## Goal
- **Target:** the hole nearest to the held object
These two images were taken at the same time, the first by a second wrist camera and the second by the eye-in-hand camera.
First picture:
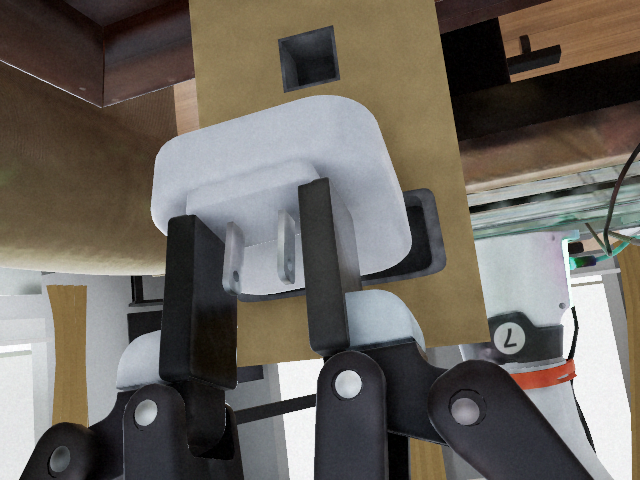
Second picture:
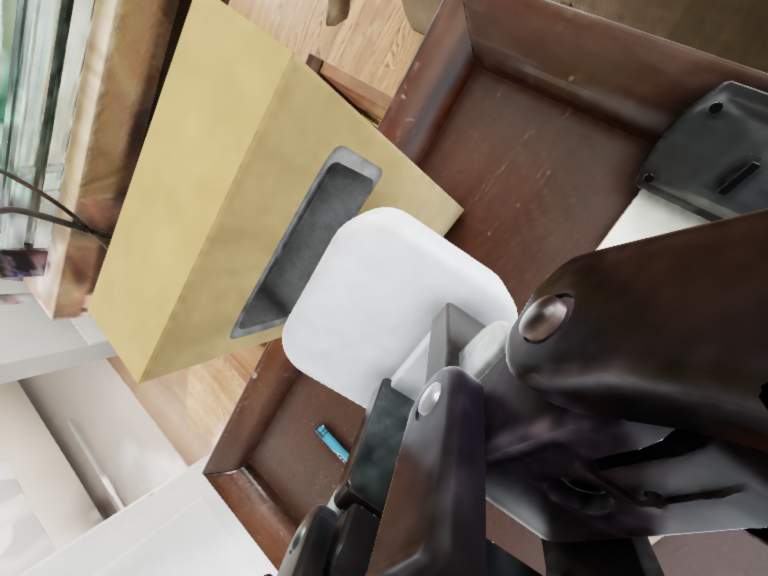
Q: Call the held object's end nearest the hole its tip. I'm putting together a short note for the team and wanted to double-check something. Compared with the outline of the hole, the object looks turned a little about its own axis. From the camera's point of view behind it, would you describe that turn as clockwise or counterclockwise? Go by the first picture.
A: Counterclockwise
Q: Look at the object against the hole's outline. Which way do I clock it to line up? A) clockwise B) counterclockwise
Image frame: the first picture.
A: A
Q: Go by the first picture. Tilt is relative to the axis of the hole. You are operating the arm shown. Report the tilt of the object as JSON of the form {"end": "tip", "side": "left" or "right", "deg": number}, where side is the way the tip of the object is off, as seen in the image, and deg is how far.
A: {"end": "tip", "side": "right", "deg": 4.7}
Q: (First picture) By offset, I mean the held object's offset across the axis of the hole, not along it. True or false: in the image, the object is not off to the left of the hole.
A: False
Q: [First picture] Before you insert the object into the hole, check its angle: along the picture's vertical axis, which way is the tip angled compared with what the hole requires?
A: Down
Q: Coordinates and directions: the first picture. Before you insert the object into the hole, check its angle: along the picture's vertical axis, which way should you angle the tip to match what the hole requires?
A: Up
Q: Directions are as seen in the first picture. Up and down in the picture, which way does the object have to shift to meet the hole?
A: Up
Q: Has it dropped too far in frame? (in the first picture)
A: Yes
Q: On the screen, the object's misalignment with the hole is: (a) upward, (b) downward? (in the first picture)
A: (b) downward
